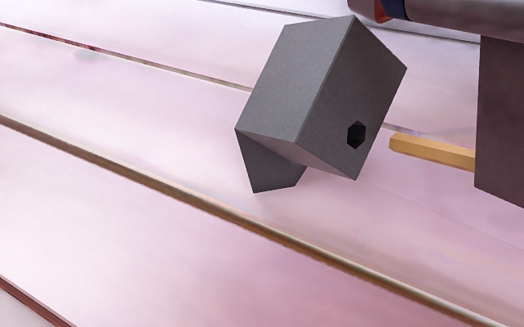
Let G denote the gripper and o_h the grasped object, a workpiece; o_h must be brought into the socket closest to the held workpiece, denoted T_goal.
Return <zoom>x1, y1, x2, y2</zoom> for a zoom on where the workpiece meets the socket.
<zoom>290, 60, 460, 230</zoom>
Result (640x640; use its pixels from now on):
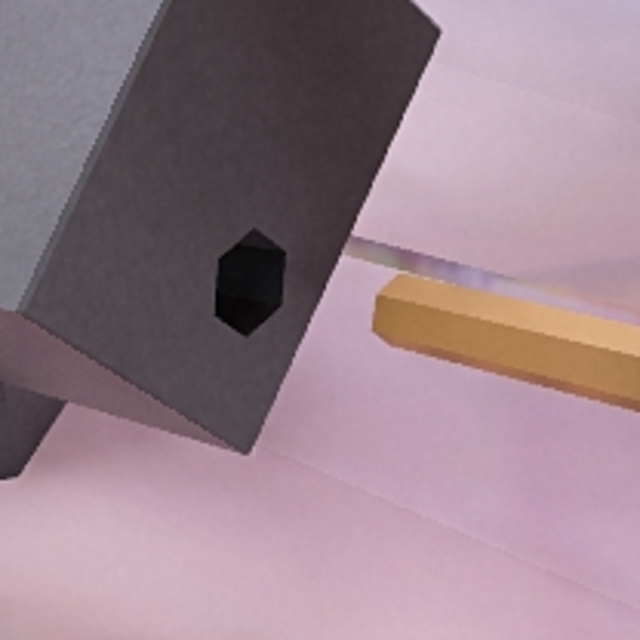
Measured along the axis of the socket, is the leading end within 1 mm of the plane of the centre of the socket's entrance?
No
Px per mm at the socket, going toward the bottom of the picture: 11.2
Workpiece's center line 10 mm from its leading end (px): [496, 334]
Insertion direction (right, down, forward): [-0.54, -0.18, 0.82]
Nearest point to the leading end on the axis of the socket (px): [349, 300]
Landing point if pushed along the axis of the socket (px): [294, 291]
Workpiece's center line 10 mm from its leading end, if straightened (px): [493, 327]
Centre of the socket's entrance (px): [250, 283]
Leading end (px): [394, 309]
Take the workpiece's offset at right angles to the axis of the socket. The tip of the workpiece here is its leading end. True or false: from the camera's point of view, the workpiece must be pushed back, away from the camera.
False
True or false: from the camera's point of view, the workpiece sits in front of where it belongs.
False
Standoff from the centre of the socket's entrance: 11 mm
